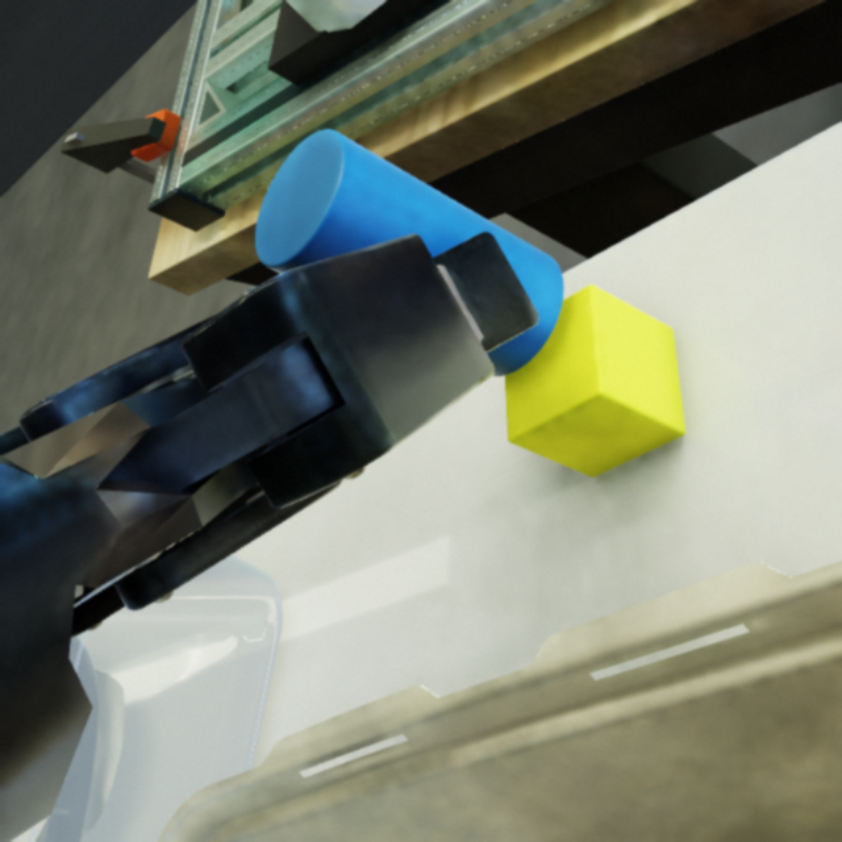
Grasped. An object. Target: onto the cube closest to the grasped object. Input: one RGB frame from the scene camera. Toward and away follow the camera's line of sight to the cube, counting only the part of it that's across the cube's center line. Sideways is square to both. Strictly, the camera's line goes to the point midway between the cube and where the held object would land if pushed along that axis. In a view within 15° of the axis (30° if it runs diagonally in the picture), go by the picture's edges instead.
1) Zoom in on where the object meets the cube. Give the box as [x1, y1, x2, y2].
[270, 200, 690, 620]
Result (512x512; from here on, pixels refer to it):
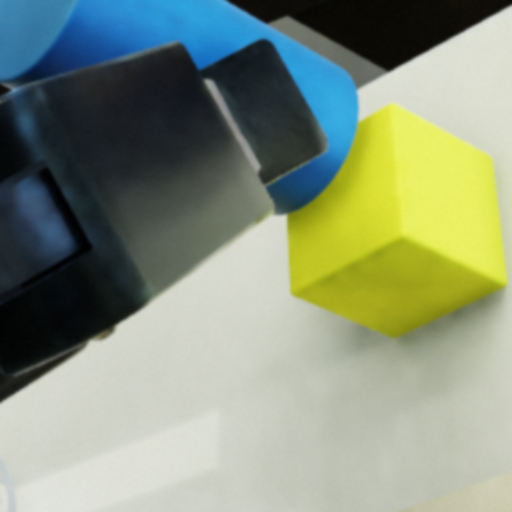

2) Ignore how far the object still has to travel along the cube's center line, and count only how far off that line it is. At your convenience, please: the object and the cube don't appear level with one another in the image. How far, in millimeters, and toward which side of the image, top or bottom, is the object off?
Toward the top, 6 mm

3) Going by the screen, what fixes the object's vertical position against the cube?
Bring it lower

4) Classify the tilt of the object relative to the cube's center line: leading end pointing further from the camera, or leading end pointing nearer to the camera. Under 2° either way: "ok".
ok

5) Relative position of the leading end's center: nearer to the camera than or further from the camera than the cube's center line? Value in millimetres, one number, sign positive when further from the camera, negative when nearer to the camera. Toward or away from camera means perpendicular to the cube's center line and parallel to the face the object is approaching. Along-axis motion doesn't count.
14

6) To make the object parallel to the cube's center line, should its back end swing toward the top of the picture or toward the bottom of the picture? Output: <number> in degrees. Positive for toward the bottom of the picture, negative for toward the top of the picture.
1

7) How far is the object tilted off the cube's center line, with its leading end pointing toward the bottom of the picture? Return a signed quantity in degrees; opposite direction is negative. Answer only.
1

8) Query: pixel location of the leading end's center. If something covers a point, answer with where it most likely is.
(301, 140)

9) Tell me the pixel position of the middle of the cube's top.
(339, 198)

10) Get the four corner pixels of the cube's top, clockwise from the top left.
(281, 164), (392, 98), (404, 235), (286, 296)

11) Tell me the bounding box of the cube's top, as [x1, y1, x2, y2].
[281, 98, 404, 296]

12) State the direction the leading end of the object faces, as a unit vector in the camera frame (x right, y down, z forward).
[0.76, 0.34, 0.56]

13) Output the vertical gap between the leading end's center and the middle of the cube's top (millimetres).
3

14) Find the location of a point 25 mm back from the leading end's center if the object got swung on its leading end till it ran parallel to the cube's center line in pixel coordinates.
(199, 88)

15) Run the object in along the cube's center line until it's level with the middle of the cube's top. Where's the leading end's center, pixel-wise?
(312, 146)
